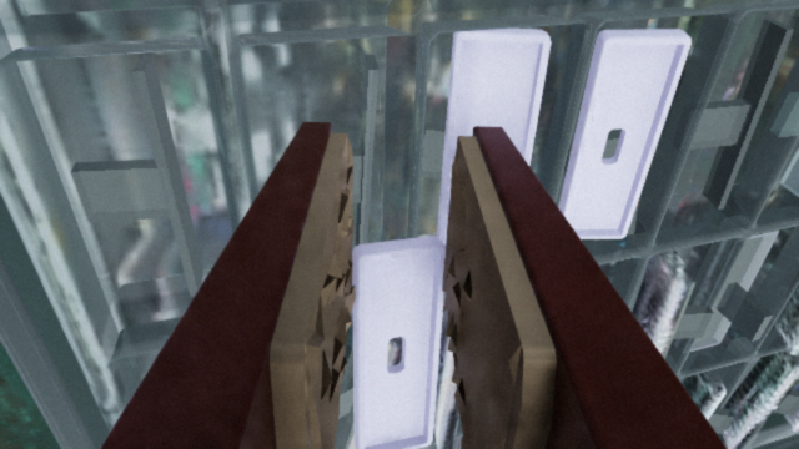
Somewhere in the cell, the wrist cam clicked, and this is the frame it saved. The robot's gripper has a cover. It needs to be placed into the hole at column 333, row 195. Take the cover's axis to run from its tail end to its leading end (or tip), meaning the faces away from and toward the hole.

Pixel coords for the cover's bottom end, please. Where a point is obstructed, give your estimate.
(393, 348)

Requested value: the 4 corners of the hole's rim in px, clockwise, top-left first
(227, 47), (416, 34), (403, 294), (268, 320)

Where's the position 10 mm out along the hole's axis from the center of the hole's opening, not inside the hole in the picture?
(350, 240)

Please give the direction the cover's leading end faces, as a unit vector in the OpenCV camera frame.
[-0.28, -0.44, 0.85]

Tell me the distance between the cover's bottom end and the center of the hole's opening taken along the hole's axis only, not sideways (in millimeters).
9.9 mm

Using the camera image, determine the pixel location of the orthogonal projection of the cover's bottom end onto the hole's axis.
(350, 240)

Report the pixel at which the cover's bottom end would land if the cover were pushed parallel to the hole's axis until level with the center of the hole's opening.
(375, 301)

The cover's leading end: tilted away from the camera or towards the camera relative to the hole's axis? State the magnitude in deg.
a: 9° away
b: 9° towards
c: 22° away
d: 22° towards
a

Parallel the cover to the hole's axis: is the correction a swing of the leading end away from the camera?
No

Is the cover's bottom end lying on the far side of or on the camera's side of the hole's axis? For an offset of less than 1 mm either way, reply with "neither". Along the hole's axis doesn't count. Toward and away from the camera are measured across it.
Far side

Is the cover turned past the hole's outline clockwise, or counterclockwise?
clockwise

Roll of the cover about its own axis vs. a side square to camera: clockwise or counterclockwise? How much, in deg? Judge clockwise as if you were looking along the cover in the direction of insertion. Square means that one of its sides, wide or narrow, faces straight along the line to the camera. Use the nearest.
Clockwise, 20°
